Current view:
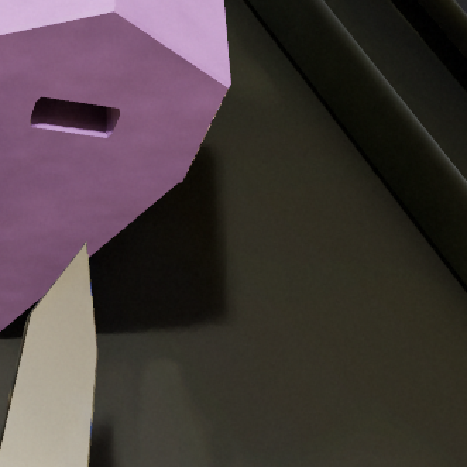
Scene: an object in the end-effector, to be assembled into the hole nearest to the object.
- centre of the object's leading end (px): (84, 245)
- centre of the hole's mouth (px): (74, 117)
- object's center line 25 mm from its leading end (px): (43, 411)
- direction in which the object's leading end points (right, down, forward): [0.20, -0.80, 0.57]

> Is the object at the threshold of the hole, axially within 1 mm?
no
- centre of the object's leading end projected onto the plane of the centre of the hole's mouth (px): (83, 134)

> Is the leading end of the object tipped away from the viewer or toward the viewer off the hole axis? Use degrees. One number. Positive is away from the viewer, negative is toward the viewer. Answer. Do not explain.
1

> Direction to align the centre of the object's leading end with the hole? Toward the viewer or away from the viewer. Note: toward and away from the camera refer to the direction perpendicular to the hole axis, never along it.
toward

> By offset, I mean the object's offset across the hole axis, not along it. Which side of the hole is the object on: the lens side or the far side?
the far side

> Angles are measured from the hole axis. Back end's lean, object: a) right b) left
b

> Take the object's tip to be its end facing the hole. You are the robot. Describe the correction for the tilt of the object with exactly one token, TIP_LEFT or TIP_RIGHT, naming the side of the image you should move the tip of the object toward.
TIP_LEFT
